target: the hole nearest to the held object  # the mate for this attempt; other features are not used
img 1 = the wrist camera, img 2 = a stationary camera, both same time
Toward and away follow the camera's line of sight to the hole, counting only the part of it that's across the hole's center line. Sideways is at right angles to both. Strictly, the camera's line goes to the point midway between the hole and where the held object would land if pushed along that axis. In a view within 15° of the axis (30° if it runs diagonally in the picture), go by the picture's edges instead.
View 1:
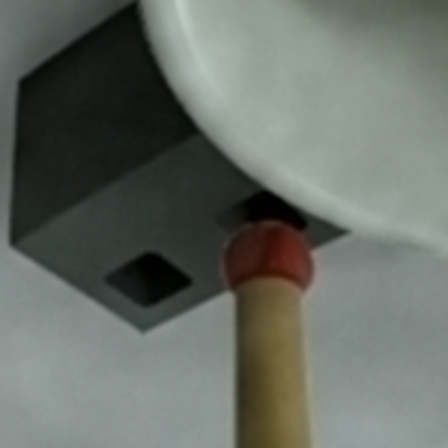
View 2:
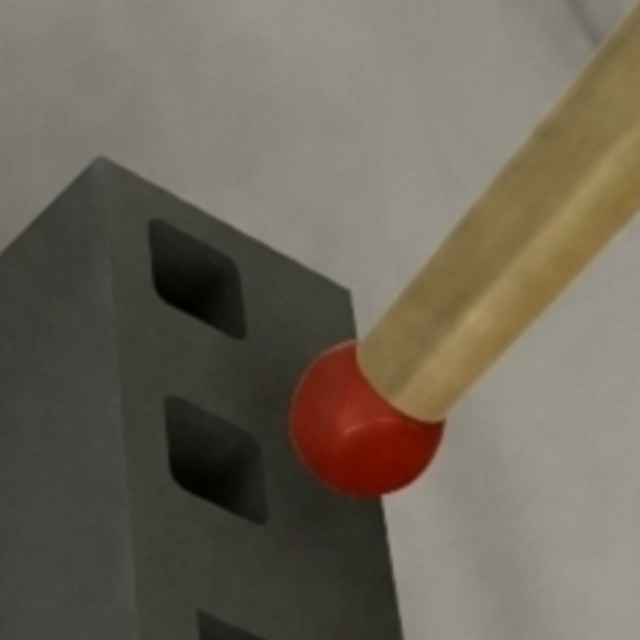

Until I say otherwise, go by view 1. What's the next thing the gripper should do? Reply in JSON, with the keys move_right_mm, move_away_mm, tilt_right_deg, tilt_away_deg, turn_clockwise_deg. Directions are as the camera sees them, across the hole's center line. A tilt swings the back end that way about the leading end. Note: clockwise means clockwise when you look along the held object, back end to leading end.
{"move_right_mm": -0.7, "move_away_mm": 7.5, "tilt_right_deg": 2, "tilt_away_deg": -7, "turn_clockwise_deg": -1}
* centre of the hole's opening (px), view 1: (261, 221)
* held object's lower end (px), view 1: (266, 234)
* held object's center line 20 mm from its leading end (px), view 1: (271, 336)
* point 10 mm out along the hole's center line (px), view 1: (265, 263)
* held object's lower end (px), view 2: (329, 462)
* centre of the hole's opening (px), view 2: (216, 459)
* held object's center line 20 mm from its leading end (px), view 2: (449, 325)
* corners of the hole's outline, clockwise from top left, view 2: (162, 388), (259, 436), (270, 531), (170, 483)
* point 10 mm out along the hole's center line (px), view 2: (279, 404)
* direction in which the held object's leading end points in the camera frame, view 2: [-0.55, 0.64, 0.53]
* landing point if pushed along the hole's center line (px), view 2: (264, 516)
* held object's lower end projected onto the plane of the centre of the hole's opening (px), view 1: (262, 192)
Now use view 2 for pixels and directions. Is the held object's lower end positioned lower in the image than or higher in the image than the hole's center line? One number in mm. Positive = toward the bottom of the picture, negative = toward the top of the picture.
+7.5
